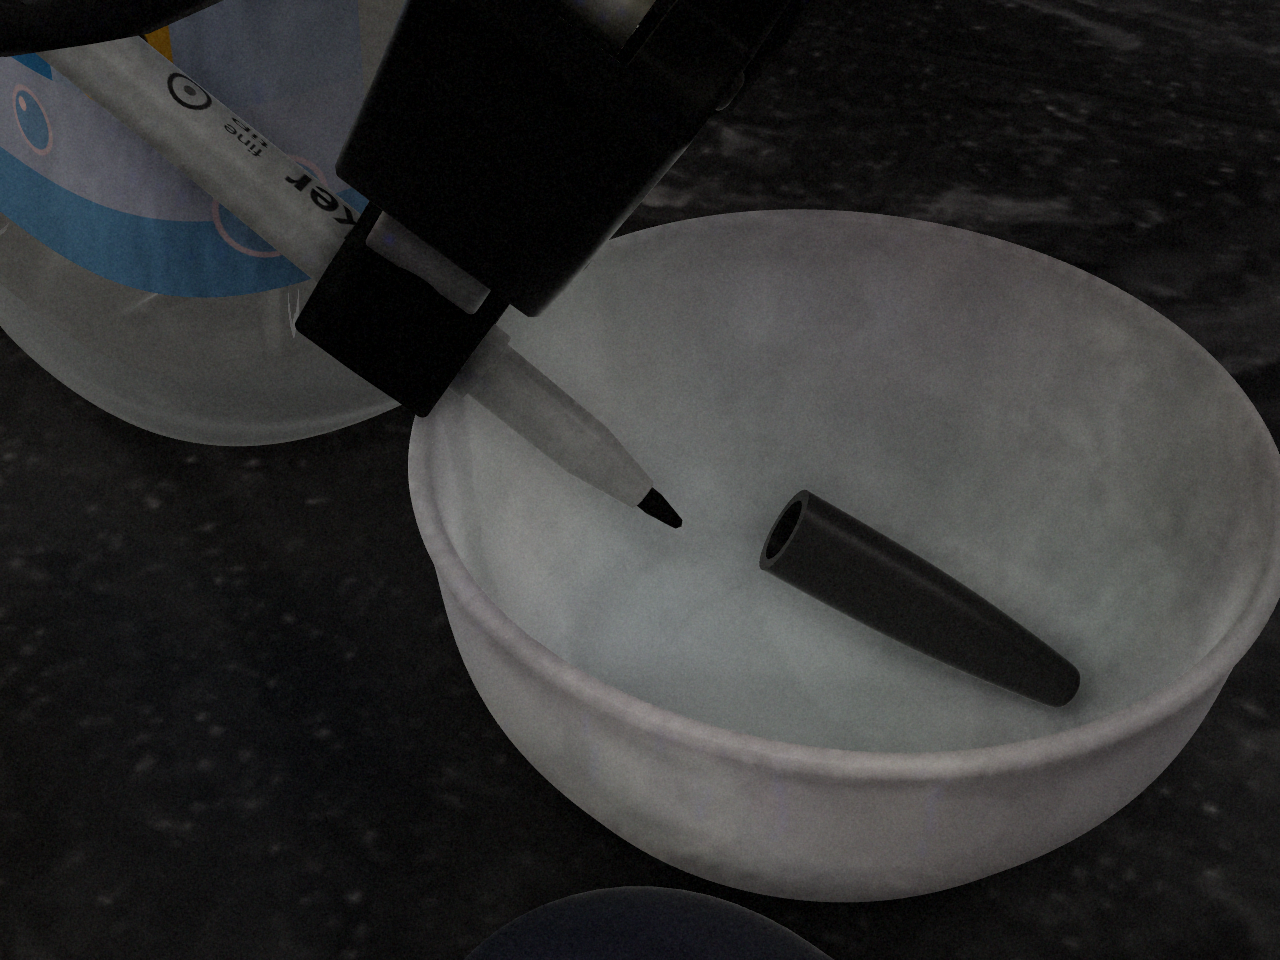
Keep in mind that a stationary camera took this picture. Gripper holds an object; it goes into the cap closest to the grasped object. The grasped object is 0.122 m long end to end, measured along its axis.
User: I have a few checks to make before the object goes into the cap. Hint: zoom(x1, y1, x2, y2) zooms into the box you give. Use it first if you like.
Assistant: zoom(430, 350, 820, 740)
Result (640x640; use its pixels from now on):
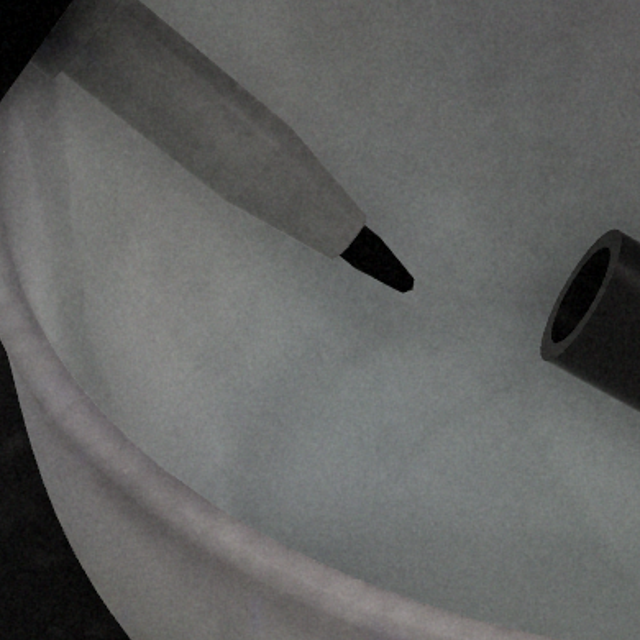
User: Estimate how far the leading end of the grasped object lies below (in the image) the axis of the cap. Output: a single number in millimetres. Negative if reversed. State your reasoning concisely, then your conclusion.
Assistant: Leading end at (412, 289), cap at (580, 294)
Gap along the axis ≈ 13.3 mm
Pushed straight in, it lands at (545, 363)
Its miss has a component of 76.9 px down in the image
Scale that way ≈ 11.67 px/mm
Offset = 76.9 / 11.67 = 6.6 mm
Answer: 6.6
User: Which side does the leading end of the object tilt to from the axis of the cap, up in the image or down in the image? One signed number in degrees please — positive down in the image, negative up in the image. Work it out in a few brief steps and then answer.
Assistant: Leading end at (412, 289)
30 mm back along its center line: (138, 66)
If it were straight, that would be at (104, 117)
The difference has a component of 61.3 px up in the image
At about 12.03 px/mm, that's 61.3 / 12.03 = 5.1 mm
Its back end leans asin(5.1 / 30) = 10° that way, so its leading end points down in the image
Answer: 10
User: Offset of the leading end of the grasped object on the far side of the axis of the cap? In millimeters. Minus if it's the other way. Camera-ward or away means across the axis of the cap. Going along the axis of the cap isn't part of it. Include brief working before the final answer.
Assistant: Leading end at (412, 289), cap at (580, 294)
Gap along the axis ≈ 13.3 mm
Pushed straight in, it lands at (545, 363)
Its miss has a component of 2.5 px towards the camera
Scale that way ≈ 3.01 px/mm
Offset = 2.5 / 3.01 = 0.8 mm
Answer: -0.8
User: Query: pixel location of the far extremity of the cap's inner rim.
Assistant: (568, 288)
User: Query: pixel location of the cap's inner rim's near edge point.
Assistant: (593, 301)
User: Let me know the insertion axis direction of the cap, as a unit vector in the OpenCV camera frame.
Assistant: [0.86, 0.48, 0.18]
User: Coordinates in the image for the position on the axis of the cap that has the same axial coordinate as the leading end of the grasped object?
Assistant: (449, 220)
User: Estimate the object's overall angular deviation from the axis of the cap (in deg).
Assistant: 10 degrees
